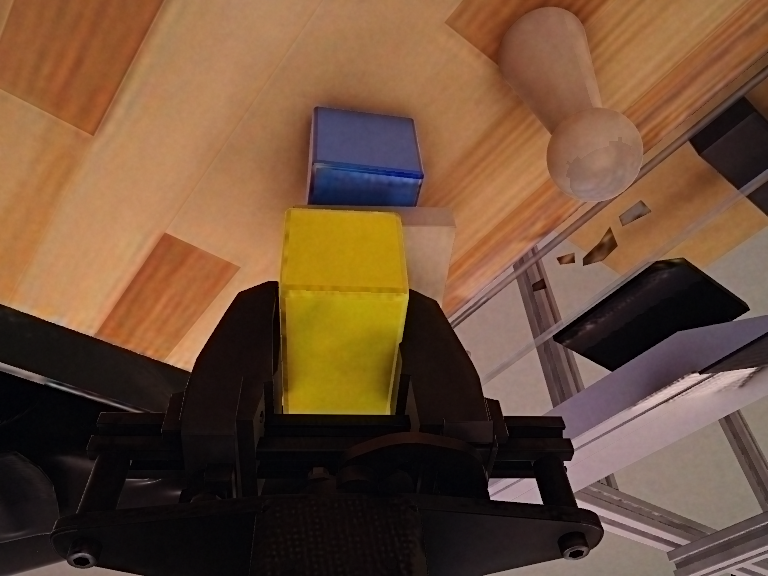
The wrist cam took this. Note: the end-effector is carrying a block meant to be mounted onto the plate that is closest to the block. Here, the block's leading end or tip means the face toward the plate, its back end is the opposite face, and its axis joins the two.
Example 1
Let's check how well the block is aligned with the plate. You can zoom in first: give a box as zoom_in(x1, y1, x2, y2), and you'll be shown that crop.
zoom_in(110, 106, 580, 576)
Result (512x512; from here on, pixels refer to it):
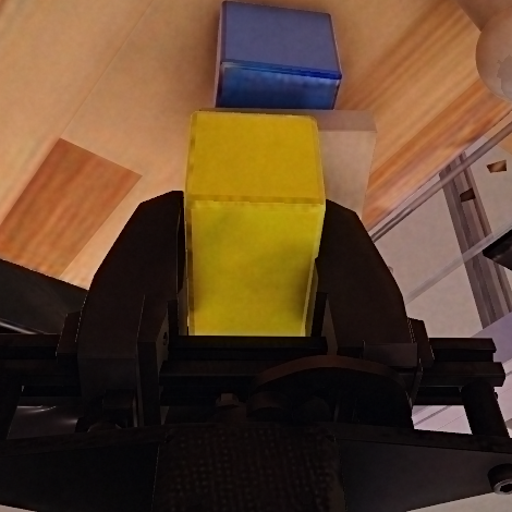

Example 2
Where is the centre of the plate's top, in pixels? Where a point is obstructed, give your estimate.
(284, 197)

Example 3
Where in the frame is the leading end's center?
(249, 206)

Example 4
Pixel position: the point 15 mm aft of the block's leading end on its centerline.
(249, 251)

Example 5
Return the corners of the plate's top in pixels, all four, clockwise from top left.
(196, 128), (380, 131), (355, 254), (202, 253)

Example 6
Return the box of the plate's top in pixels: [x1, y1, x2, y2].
[196, 128, 380, 254]

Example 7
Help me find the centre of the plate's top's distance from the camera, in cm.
18.1 cm

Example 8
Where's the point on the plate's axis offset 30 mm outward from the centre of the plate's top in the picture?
(289, 290)

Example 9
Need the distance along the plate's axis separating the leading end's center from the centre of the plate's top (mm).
4.7

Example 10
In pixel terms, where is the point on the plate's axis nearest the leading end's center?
(284, 210)

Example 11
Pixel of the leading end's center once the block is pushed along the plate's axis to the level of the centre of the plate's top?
(249, 192)

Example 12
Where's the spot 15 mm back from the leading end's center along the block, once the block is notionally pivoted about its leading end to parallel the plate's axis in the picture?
(250, 251)

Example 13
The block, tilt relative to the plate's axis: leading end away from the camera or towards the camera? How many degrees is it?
1 degree away

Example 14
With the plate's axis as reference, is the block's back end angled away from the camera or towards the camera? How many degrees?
1 degree towards

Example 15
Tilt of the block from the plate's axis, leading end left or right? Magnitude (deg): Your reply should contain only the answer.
0 degrees

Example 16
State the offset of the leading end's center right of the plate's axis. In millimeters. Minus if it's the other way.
-8.9

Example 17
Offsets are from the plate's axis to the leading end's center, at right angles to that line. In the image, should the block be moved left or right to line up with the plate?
Right

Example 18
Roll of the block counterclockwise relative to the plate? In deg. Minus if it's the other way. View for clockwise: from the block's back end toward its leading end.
-1

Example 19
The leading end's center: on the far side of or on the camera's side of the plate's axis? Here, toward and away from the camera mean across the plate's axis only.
Camera's side

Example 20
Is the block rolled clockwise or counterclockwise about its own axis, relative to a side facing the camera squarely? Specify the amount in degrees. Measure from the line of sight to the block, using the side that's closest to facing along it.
2 degrees clockwise
